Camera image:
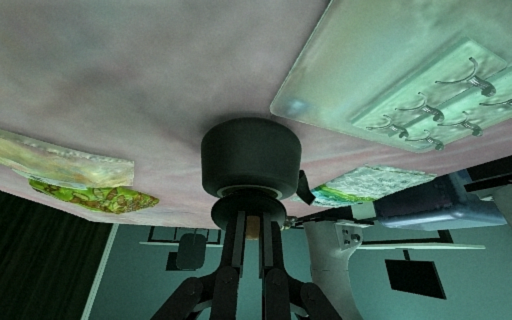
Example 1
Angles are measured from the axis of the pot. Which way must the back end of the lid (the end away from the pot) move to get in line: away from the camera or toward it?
Away from the camera

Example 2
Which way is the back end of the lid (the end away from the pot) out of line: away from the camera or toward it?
Toward it

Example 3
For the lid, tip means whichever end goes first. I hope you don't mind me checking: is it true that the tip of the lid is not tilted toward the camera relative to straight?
Yes
